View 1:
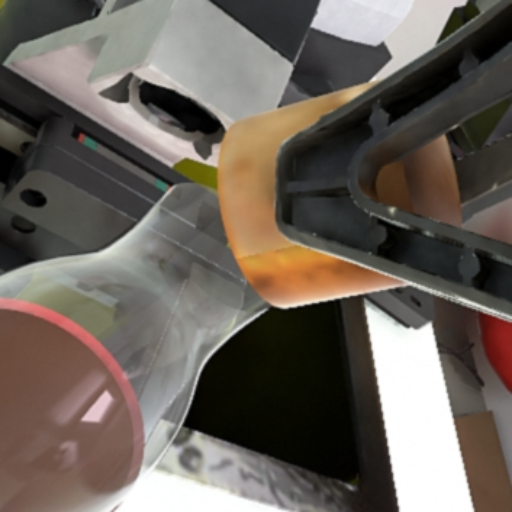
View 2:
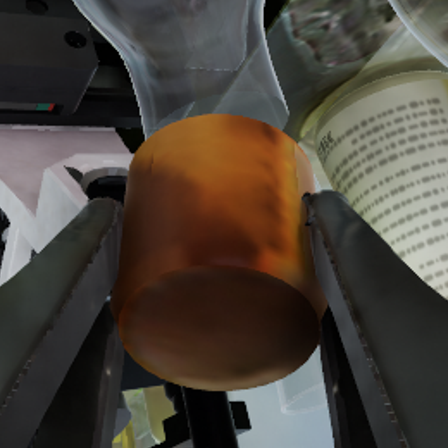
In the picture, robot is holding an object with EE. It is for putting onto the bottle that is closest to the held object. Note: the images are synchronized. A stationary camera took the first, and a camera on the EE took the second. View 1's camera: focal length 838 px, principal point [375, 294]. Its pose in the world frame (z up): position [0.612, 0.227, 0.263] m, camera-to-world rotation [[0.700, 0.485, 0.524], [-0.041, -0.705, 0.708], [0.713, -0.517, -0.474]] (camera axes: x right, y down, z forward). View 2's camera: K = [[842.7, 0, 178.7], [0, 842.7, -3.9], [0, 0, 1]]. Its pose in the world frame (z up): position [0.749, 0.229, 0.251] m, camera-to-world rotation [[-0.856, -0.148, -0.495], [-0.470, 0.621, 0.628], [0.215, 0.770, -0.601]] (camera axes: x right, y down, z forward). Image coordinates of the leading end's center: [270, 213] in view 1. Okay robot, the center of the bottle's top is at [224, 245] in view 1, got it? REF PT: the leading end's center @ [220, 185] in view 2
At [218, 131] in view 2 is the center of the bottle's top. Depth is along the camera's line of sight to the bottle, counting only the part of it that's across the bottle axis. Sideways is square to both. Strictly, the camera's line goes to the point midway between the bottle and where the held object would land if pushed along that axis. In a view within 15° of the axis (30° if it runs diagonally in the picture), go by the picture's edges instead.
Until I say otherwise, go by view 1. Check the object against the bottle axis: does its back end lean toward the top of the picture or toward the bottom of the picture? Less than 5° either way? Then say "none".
down

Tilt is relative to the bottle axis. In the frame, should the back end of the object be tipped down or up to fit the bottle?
up

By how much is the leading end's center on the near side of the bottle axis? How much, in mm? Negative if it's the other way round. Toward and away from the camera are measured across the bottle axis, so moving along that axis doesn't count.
-2

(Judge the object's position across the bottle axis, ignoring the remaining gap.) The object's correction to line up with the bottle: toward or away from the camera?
Toward

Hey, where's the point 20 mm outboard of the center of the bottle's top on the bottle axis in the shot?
[303, 176]

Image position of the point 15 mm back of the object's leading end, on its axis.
[352, 194]

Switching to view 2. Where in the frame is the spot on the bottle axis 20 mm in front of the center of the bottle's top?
[248, 237]

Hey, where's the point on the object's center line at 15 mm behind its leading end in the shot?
[219, 255]

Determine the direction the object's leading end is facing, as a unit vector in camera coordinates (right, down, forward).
[0.05, -0.54, 0.84]

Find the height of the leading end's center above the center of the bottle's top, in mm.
10 mm

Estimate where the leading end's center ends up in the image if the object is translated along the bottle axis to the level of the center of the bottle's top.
[206, 135]

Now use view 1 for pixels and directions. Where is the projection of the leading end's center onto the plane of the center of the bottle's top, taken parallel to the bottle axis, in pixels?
[232, 245]
